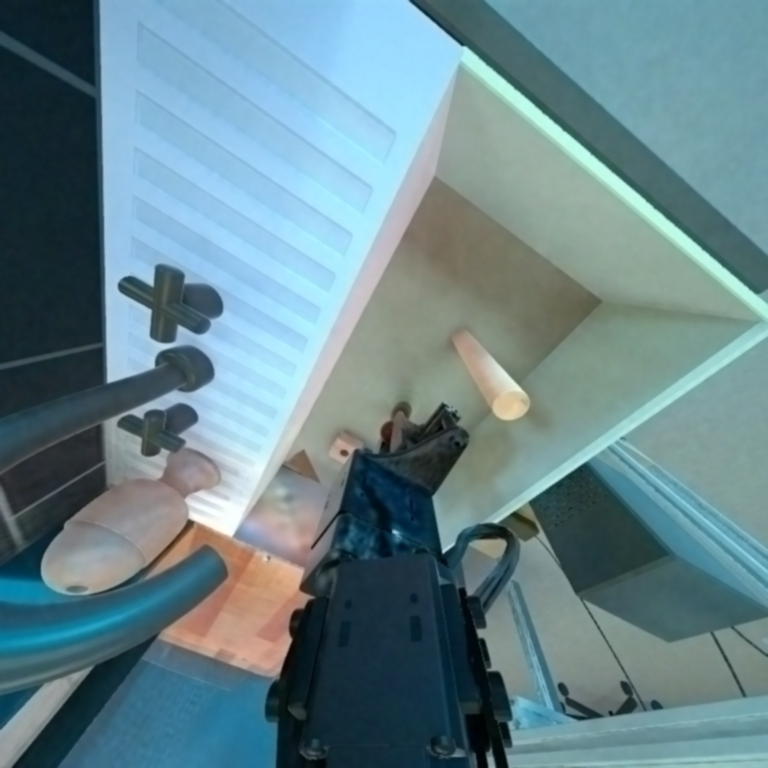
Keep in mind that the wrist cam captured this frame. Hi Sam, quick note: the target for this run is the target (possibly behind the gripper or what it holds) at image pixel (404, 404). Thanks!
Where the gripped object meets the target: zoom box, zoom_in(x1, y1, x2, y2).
zoom_in(350, 350, 450, 450)
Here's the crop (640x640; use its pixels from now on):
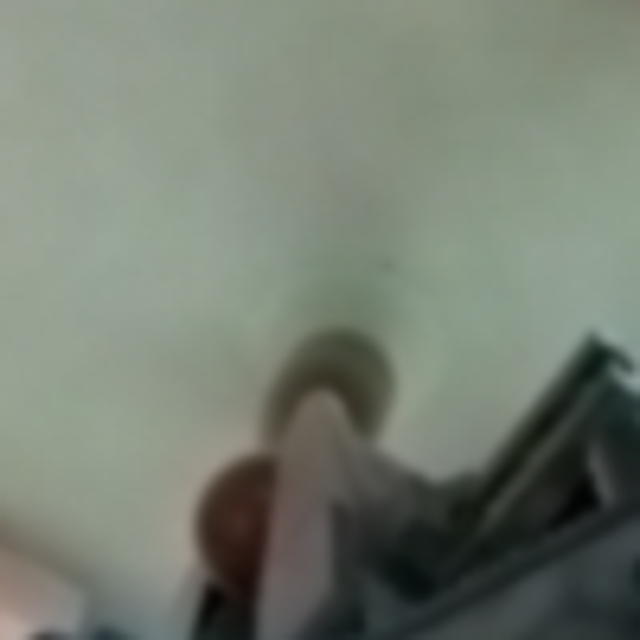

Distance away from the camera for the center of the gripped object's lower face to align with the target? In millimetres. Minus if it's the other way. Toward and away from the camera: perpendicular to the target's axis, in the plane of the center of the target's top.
0

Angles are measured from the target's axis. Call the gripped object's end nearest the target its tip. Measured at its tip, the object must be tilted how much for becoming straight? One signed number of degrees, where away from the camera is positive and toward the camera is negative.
-15°

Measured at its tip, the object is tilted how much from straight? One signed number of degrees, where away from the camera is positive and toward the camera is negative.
+15°

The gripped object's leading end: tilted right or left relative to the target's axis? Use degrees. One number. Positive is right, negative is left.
7
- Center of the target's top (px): (347, 351)
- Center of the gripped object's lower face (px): (342, 376)
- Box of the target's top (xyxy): [243, 258, 452, 438]
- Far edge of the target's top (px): (341, 438)
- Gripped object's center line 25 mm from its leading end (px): (317, 425)
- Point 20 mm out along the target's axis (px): (343, 418)
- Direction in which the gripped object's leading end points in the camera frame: [0.23, -0.18, 0.96]
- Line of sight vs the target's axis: 31°
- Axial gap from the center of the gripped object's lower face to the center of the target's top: 8 mm
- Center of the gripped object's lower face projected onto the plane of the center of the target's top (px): (344, 350)
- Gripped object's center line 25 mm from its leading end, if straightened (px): (336, 468)
